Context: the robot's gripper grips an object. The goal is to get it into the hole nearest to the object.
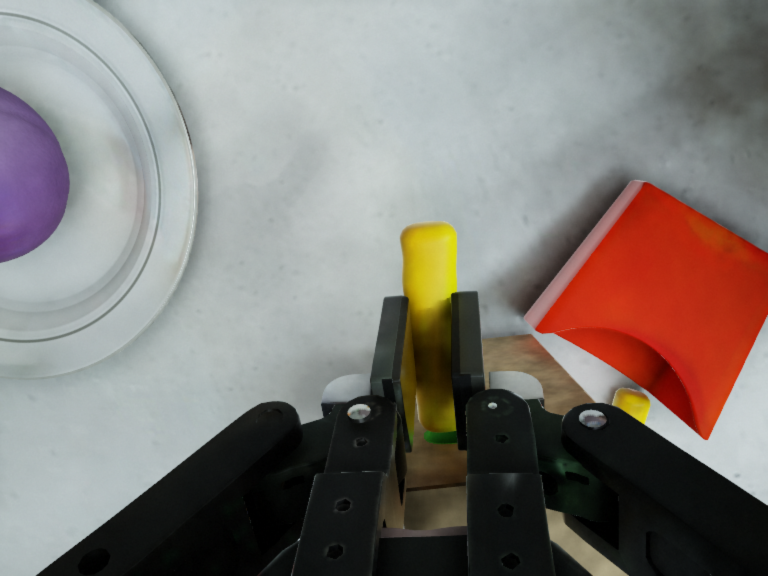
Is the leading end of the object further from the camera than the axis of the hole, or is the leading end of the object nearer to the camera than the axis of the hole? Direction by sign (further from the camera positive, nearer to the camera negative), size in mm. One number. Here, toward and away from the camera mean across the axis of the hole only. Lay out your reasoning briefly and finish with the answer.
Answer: Leading end at [445, 426], hole at [454, 433]
Gap along the axis ≈ 2.3 mm
Pushed straight in, it lands at [446, 435]
Its miss has a component of 0.8 px nearer to the camera
Scale that way ≈ 1.48 px/mm
Offset = 0.8 / 1.48 = 0.5 mm
Answer: -0.5
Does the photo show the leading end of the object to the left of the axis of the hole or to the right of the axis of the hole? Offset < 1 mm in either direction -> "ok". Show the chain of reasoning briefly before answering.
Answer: Leading end at [445, 426], hole at [454, 433]
Gap along the axis ≈ 2.3 mm
Pushed straight in, it lands at [446, 435]
Its miss has a component of 8.6 px to the left
Scale that way ≈ 3.8 px/mm
Offset = 8.6 / 3.8 = 2.3 mm
Answer: left
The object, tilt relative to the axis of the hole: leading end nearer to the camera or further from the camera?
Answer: further
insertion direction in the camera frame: [0.11, 0.98, 0.17]
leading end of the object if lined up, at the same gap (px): [453, 425]
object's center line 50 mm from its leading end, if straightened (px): [427, 238]
